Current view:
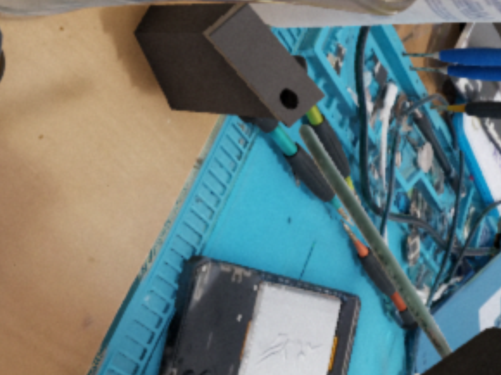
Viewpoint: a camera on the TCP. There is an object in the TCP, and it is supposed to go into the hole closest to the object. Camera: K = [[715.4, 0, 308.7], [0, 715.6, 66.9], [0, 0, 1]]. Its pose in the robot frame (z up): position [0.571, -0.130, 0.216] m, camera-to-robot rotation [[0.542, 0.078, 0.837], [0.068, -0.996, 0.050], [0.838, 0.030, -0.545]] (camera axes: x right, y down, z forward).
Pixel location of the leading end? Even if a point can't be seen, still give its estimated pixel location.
(304,129)
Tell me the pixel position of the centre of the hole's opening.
(289,99)
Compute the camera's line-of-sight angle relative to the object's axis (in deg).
28
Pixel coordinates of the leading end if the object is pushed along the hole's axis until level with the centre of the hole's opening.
(286,116)
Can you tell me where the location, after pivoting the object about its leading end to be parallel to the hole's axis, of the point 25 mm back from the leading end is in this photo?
(324,144)
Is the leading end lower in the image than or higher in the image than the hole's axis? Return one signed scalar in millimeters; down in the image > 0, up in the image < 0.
6.1
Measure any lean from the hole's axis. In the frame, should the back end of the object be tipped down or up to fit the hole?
up
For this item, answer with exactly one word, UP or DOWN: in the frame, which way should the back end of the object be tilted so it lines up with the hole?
UP
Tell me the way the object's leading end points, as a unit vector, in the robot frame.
[0.60, 0.35, -0.72]
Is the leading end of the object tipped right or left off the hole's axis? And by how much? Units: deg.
2° left
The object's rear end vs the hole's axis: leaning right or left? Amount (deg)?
2° right
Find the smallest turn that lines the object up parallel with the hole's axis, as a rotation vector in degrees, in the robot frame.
[-10, -3, -10]
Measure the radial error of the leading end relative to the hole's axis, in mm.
6.2
